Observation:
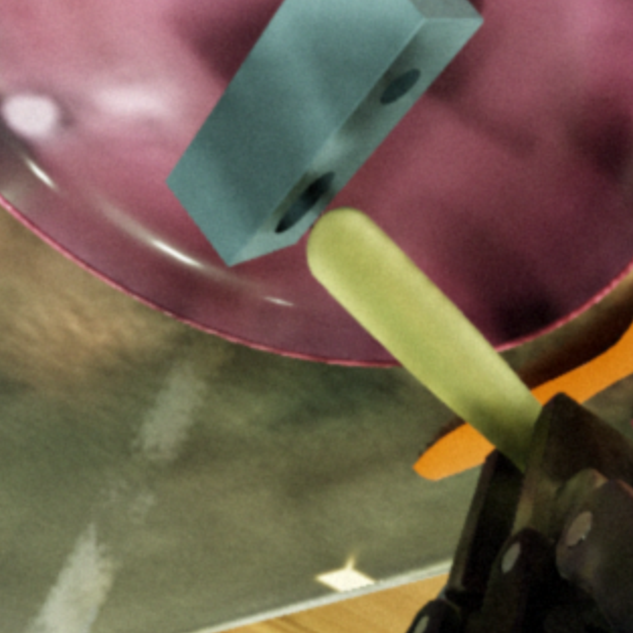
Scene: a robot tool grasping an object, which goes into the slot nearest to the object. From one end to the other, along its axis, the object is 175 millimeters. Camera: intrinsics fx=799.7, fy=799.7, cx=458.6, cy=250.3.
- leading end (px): (316, 222)
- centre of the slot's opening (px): (304, 203)
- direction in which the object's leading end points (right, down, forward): [-0.70, -0.69, 0.16]
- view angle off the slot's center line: 72 deg
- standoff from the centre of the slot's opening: 4.5 mm
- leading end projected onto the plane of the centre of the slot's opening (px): (304, 206)
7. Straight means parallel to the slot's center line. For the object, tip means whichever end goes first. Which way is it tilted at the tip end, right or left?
left
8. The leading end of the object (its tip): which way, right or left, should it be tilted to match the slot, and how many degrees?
Right, 6°
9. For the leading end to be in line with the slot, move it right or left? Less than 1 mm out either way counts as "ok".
ok
